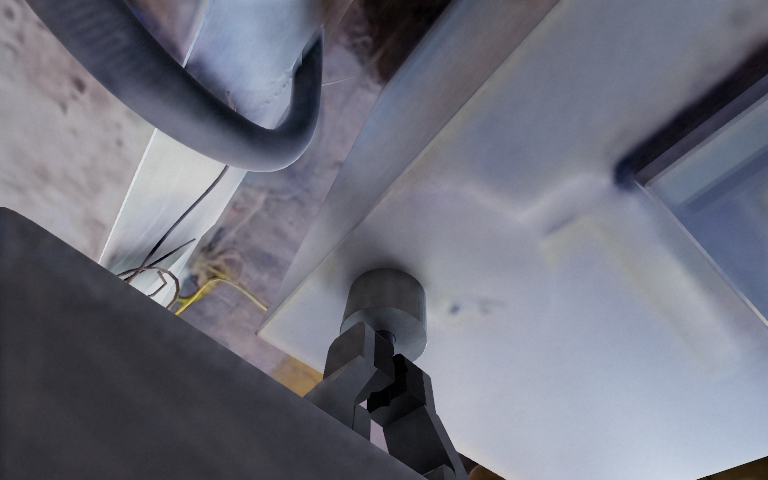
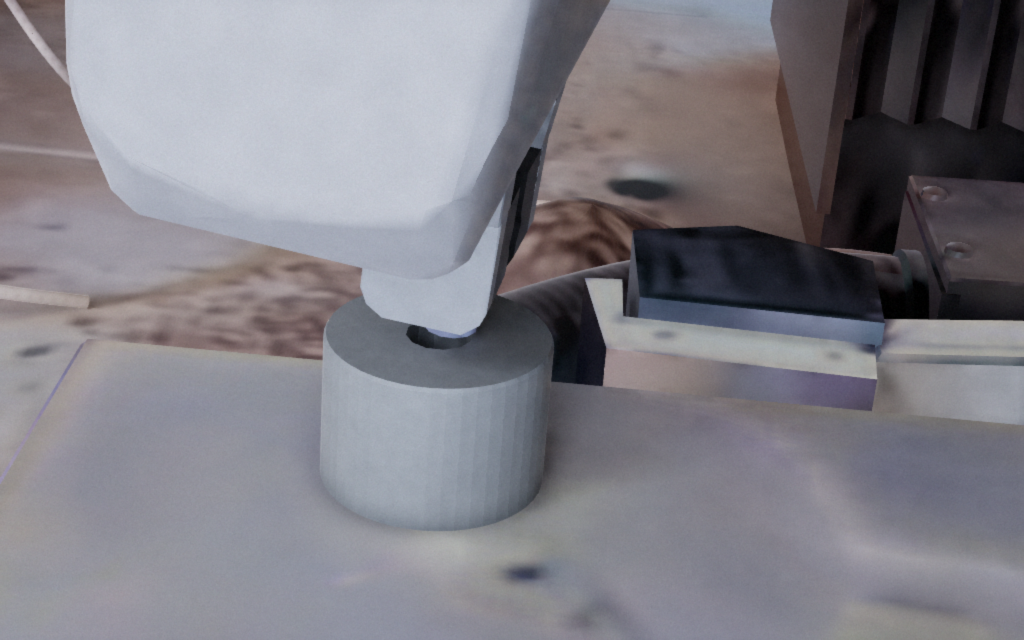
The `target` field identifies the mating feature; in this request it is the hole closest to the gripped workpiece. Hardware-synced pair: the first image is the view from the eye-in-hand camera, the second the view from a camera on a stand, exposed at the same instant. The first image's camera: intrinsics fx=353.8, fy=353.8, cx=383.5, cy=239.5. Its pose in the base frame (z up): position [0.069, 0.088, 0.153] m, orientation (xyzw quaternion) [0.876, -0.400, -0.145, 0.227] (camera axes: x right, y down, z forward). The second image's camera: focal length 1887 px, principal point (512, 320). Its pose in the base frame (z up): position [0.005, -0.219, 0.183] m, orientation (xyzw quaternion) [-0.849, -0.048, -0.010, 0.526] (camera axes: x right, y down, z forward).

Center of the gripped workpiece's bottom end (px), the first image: (383, 338)
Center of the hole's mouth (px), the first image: (383, 339)
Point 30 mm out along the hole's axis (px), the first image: (376, 411)
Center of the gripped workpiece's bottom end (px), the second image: (450, 325)
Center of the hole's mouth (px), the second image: (439, 334)
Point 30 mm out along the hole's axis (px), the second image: (450, 144)
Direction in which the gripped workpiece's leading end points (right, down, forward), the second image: [-0.10, 0.88, 0.46]
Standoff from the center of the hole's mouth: 1.2 mm
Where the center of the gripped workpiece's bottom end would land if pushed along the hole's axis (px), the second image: (450, 332)
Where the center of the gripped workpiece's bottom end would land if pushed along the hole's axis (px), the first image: (384, 336)

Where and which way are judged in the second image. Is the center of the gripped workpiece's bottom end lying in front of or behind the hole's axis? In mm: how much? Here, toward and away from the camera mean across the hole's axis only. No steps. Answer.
Behind, 0.7 mm

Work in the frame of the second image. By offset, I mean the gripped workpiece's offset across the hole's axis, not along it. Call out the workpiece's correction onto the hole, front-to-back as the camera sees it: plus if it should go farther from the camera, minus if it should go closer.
-0.7 mm

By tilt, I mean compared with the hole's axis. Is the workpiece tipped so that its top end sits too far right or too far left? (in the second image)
right

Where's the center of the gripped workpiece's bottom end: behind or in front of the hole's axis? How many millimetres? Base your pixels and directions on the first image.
In front, 1.7 mm

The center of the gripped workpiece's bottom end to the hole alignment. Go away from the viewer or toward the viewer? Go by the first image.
Away
